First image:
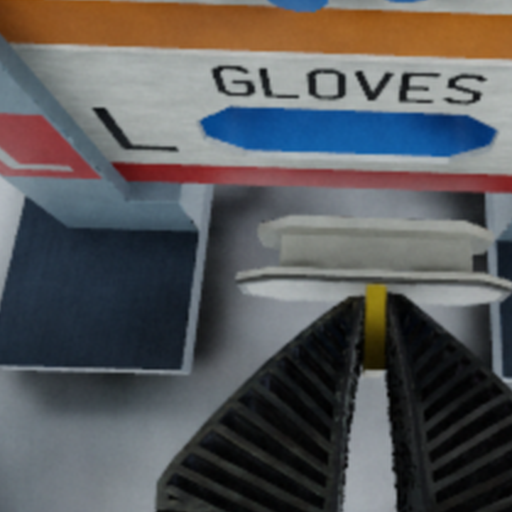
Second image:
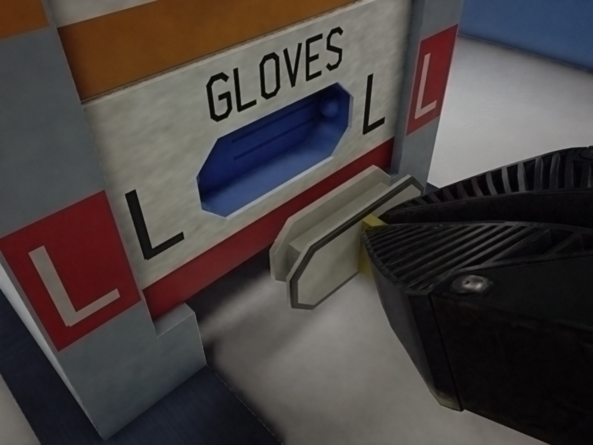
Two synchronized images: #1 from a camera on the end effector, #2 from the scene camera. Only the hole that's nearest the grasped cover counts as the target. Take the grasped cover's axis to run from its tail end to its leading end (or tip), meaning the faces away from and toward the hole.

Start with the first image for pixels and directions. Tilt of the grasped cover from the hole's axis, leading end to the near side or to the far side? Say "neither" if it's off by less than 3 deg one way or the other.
neither

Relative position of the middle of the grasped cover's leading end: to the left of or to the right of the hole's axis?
Right

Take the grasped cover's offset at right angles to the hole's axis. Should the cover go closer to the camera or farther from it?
Closer
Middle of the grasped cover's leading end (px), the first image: [375, 232]
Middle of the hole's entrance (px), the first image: [348, 137]
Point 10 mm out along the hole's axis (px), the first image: [346, 185]
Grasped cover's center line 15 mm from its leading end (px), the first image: [374, 303]
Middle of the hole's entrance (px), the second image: [283, 149]
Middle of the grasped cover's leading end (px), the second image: [331, 221]
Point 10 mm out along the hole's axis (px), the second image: [308, 164]
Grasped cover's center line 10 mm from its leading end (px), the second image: [356, 238]
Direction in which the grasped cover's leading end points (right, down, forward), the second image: [-0.69, -0.47, 0.55]
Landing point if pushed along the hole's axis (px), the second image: [300, 202]
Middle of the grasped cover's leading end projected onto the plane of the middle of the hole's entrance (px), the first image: [376, 176]

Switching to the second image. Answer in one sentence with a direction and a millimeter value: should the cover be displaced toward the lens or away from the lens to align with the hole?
It should be displaced 21 mm toward the lens.

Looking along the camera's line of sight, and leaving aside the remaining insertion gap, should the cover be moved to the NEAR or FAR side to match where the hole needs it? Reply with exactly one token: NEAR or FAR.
NEAR

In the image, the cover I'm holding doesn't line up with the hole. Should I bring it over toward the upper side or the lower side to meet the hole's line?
upper

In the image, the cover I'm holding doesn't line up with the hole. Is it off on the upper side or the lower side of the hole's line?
lower

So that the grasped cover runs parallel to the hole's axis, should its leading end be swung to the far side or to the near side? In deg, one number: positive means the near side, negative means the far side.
0
